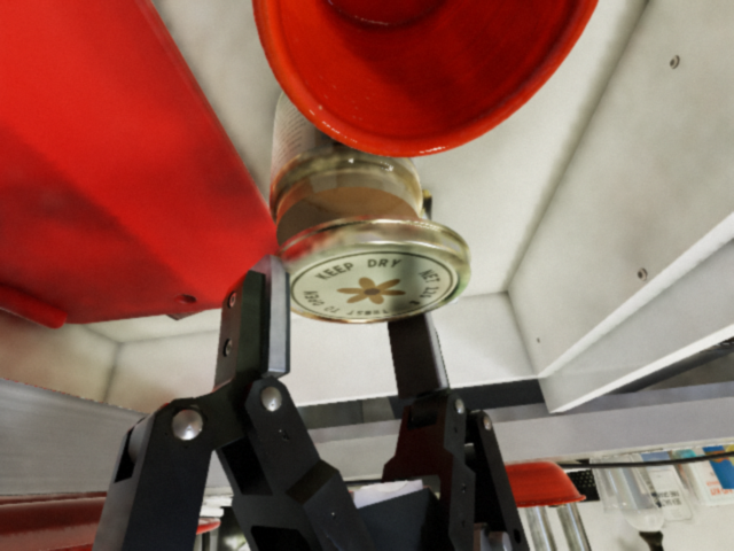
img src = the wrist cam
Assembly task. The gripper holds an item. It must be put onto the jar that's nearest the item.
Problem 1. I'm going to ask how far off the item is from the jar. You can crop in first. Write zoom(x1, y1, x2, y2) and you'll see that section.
zoom(210, 10, 610, 410)
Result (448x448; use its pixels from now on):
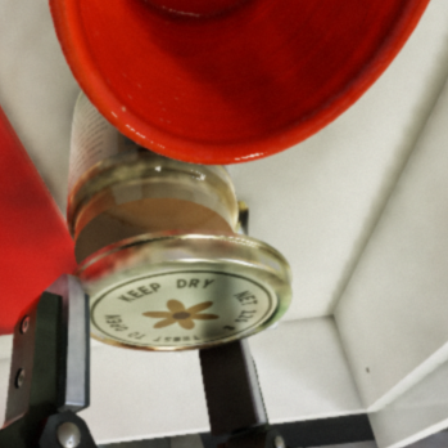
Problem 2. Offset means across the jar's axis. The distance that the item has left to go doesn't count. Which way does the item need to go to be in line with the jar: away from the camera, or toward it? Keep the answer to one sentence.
It needs to go away from the camera.
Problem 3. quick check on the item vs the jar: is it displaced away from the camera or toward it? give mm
toward the camera, 19.3 mm
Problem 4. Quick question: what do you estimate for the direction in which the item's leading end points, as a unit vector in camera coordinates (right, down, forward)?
[-0.07, -0.90, 0.44]
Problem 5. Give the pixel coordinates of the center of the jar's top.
(156, 255)
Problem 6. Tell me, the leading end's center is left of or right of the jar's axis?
right
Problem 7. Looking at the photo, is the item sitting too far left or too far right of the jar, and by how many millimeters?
Too far right, 7.4 mm
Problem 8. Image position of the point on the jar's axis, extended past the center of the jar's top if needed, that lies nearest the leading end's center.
(161, 321)
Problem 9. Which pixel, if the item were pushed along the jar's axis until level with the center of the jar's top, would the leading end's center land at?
(172, 223)
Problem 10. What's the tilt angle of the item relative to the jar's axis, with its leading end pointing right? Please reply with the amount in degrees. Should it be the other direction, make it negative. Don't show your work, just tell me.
1
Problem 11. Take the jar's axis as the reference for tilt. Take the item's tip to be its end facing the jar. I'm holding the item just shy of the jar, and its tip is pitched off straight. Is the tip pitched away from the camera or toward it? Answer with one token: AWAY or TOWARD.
TOWARD
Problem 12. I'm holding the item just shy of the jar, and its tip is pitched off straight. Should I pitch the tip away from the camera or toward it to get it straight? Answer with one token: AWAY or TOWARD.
AWAY
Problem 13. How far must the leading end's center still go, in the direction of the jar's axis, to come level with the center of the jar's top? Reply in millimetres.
31.0 mm
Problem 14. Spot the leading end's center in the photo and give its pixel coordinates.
(179, 293)
